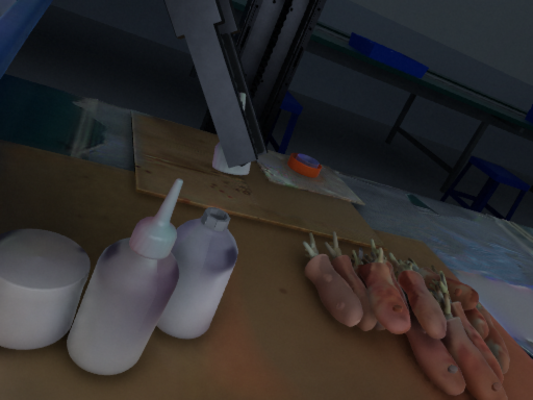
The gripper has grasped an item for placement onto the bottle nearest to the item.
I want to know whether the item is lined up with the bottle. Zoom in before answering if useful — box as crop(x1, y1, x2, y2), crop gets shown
crop(160, 60, 350, 250)
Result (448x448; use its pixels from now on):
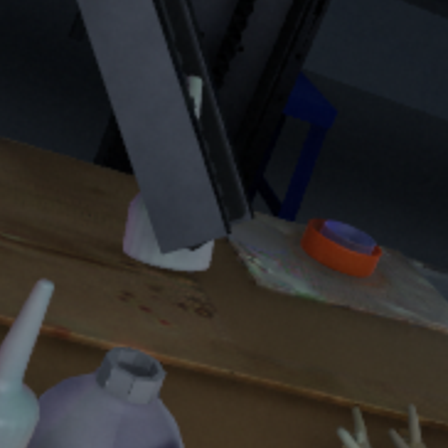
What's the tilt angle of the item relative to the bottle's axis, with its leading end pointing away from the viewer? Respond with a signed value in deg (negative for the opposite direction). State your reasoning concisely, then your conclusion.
If it were straight, the item would be seen about 69° from end-on
It's seen about 72° from end-on
Its top leans 72 - 69 = 3° away from the viewer, so its leading end points toward the viewer
Final answer: -3
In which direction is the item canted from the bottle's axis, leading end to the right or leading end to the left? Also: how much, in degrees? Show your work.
Leading end at (166,260)
30 mm back along its center line: (192,103)
If it were straight, that would be at (225,115)
The difference has a component of 36.0 px to the left
At about 5.62 px/mm, that's 36.0 / 5.62 = 6.4 mm
Its top leans asin(6.4 / 30) = 12° that way, so its leading end points to the right
Final answer: Right, 12°
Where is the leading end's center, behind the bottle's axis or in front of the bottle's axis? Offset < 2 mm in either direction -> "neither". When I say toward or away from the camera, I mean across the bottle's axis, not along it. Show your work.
Leading end at (166,260), bottle at (136,363)
Gap along the axis ≈ 24.5 mm
Pushed straight on, it lands at (121,368)
Its miss has a component of 9.6 px toward the viewer
Scale that way ≈ 2.28 px/mm
Offset = 9.6 / 2.28 = 4.2 mm
Final answer: In front
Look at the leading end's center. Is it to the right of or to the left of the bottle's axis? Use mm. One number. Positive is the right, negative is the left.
-2.3
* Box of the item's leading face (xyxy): [122, 245, 209, 276]
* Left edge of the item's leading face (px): (122,252)
